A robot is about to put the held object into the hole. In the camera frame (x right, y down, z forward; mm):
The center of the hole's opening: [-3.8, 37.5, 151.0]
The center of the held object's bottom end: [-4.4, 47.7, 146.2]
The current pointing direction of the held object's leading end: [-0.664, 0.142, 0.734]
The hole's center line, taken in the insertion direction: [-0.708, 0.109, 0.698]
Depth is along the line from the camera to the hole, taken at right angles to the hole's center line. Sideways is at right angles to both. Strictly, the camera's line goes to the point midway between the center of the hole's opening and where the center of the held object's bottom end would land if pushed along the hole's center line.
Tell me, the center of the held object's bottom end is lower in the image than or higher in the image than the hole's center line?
lower

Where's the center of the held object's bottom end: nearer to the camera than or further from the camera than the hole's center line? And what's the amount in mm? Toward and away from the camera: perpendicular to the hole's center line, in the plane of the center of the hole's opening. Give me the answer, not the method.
nearer, 0.8 mm

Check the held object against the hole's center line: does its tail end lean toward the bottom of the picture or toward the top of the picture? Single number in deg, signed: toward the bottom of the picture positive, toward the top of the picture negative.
-1

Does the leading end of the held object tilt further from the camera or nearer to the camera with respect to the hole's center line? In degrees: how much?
further, 4°
